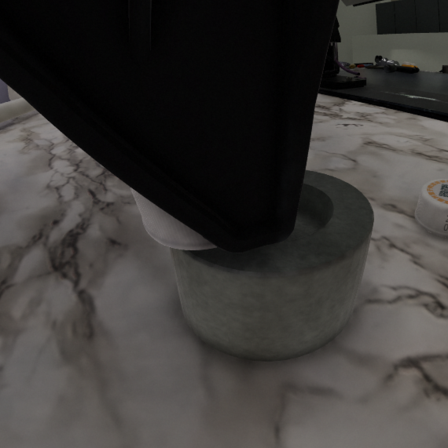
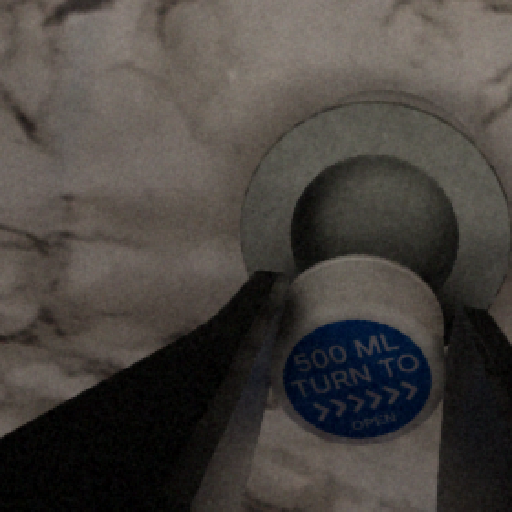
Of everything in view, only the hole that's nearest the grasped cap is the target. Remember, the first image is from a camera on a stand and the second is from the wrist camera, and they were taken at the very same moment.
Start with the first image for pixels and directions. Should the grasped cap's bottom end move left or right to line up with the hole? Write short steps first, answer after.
Leading end at (208, 201), hole at (269, 205)
Gap along the axis ≈ 5.1 mm
Pushed straight in, it lands at (210, 220)
Its miss has a component of 60.2 px left
Scale that way ≈ 4.14 px/mm
Offset = 60.2 / 4.14 = 14.5 mm
So: right
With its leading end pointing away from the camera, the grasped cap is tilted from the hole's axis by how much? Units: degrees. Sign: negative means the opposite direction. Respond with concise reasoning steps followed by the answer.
Leading end at (208, 201)
10 mm back along its center line: (197, 165)
If it were straight, that would be at (205, 161)
The difference has a component of 2.7 px toward the camera
At about 1.72 px/mm, that's 2.7 / 1.72 = 1.6 mm
Its rear end leans asin(1.6 / 10) = 9° that way, so its leading end points away from the camera
So: +9
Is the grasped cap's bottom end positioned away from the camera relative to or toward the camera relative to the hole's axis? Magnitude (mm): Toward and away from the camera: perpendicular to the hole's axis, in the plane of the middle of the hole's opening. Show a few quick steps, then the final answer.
The first image: leading end at (208, 201), hole at (269, 205)
The second image: leading end at (359, 326), hole at (373, 238)
Let g be the gap along the axis, d the offset away from the first image's camera, and s the offset to the right in the first image
s ≈ -14.6 mm
In the first image it looks 0.7 mm out along the axis: 0.87 g + 0.48 d + 0.05 s = 0.7
In the second image it looks 1.1 mm across the axis (right is positive): -0.95 d + 0.32 s = 1.1
Solving: g = 5.0 mm, d = -6.1 mm
So: toward, 6.1 mm
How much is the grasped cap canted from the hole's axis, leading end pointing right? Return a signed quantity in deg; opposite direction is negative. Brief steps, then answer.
Leading end at (208, 201)
10 mm back along its center line: (197, 165)
If it were straight, that would be at (205, 161)
The difference has a component of 6.8 px left
At about 4.63 px/mm, that's 6.8 / 4.63 = 1.5 mm
Its rear end leans asin(1.5 / 10) = 9° that way, so its leading end points right
So: +9
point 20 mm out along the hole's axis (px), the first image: (268, 129)
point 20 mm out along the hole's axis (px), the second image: (365, 274)
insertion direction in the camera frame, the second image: [0.09, -0.17, 0.98]
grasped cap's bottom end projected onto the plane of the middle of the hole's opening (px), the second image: (361, 315)
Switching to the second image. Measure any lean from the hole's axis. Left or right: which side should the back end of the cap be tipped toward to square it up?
Left
